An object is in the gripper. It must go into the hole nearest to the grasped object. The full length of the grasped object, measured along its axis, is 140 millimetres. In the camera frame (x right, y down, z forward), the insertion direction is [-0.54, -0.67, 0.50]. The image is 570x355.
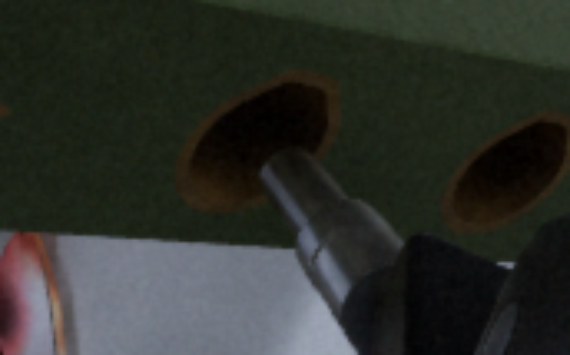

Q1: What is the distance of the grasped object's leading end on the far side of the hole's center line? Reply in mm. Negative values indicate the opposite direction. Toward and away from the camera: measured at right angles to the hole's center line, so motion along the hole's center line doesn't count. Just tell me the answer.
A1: -2

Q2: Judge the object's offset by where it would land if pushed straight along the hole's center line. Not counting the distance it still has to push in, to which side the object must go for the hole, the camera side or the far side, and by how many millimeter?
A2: To the far side, 2 mm.

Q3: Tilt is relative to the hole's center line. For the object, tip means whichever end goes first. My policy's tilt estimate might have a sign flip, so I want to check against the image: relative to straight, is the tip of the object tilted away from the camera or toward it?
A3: The tip is tilted away from the camera.
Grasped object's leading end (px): [286, 171]
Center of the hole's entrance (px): [262, 143]
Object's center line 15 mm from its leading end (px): [354, 258]
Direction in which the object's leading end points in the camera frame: [-0.51, -0.54, 0.67]
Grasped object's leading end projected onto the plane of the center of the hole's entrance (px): [257, 130]
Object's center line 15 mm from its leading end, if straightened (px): [362, 279]
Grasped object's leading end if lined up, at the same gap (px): [290, 183]
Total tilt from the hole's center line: 13 degrees
